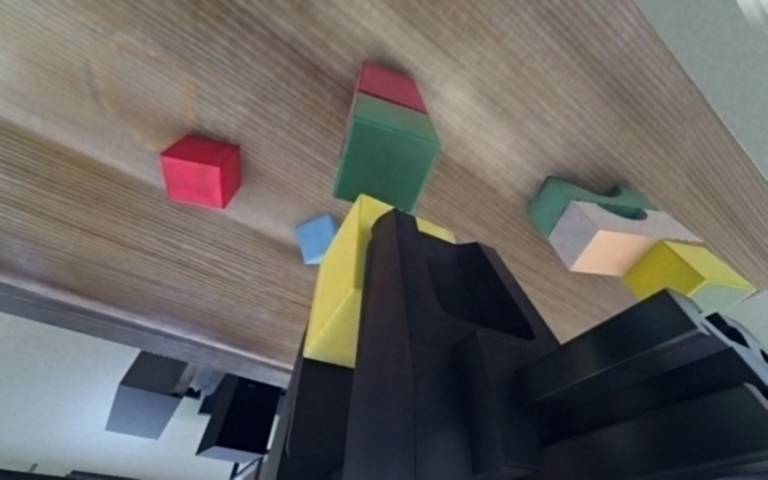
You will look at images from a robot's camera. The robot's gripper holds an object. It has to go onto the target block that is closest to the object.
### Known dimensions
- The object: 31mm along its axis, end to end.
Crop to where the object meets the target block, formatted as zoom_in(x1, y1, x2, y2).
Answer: zoom_in(220, 40, 550, 370)
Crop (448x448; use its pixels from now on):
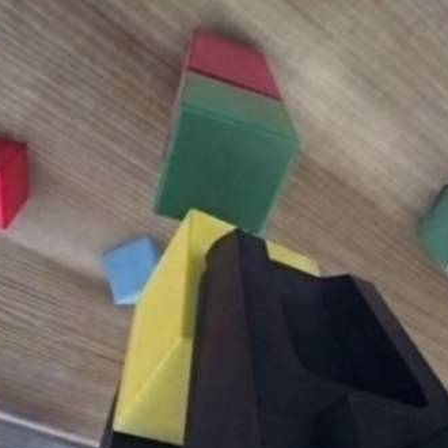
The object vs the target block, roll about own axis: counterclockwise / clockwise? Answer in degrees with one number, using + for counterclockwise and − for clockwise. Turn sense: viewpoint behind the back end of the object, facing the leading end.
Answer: -11
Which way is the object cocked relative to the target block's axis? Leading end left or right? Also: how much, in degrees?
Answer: 0 degrees
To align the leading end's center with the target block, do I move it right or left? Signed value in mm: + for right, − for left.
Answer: 0.6
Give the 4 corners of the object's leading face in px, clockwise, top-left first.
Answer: (190, 205), (317, 260), (246, 337), (135, 300)
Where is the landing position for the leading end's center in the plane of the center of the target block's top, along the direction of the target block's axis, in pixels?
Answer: (221, 222)
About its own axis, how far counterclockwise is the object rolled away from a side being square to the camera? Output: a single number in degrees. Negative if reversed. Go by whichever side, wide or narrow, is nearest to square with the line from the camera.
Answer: -29
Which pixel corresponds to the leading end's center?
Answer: (222, 281)
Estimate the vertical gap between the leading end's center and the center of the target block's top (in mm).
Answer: 23.9 mm
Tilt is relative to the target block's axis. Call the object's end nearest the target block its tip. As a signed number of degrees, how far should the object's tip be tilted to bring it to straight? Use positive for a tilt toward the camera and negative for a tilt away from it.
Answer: -4°
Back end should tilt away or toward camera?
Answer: toward
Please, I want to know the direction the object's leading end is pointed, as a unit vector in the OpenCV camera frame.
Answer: [-0.01, -0.68, 0.73]
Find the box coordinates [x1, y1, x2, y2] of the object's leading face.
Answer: [135, 205, 317, 337]
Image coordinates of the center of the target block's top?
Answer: (222, 181)
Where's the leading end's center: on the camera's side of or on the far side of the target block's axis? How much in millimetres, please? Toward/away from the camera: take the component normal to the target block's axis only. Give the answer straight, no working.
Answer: Far side, 11.6 mm
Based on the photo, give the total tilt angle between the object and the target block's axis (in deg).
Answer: 4 degrees
